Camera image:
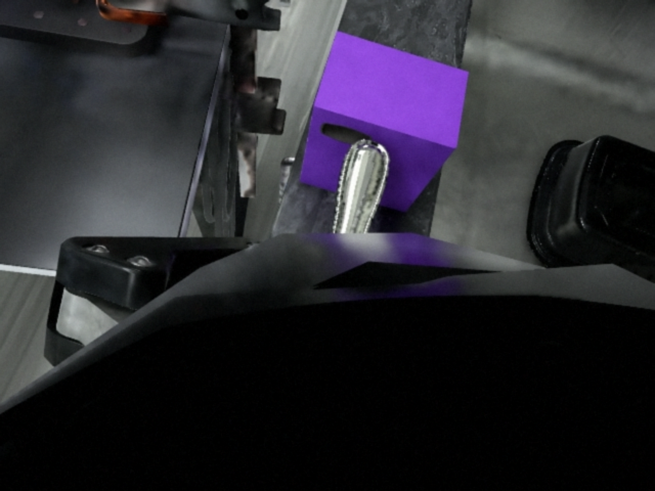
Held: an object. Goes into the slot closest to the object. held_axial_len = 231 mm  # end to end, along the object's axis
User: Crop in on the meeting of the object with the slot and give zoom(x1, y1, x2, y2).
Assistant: zoom(270, 70, 450, 250)
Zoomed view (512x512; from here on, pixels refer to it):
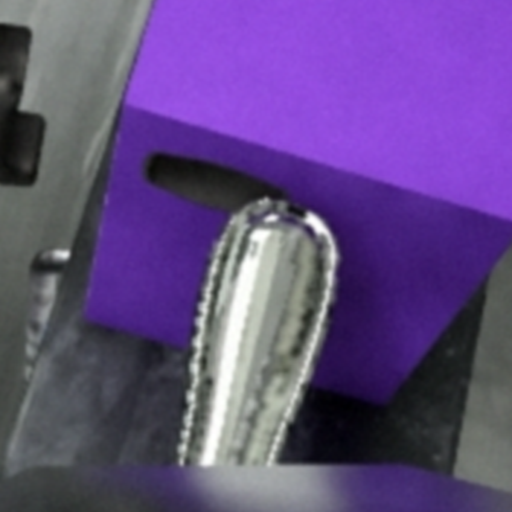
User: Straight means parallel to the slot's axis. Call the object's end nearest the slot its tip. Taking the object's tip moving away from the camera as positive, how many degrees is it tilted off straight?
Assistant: -8°
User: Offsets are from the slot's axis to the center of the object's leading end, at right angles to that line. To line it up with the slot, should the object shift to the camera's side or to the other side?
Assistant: the other side
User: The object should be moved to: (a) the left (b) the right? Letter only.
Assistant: a
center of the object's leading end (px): (289, 207)
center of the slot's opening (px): (215, 186)
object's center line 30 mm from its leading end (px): (243, 384)
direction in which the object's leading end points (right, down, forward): [0.25, -0.94, 0.23]
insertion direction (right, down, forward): [0.24, -0.90, 0.36]
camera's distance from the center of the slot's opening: 20.2 cm
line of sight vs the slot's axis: 55°
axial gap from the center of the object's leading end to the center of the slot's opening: 2 mm
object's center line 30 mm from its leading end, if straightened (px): (248, 374)
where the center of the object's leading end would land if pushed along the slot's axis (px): (291, 198)
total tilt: 8°
